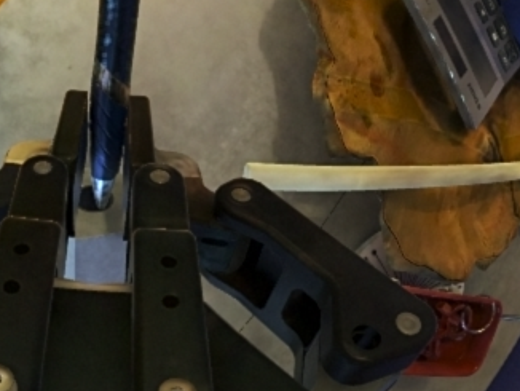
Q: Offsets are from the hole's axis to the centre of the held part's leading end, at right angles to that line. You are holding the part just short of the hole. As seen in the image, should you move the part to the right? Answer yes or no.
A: No
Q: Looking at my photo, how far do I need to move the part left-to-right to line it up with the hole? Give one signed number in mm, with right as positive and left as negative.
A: -3.1 mm
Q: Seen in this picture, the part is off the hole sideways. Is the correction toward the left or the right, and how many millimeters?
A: Toward the left, 3.1 mm
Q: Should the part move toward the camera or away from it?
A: away
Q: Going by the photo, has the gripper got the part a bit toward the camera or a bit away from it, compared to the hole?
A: A bit toward the camera, 5.7 mm.
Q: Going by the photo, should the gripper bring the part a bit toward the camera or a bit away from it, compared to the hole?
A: A bit away from the camera, 5.7 mm.
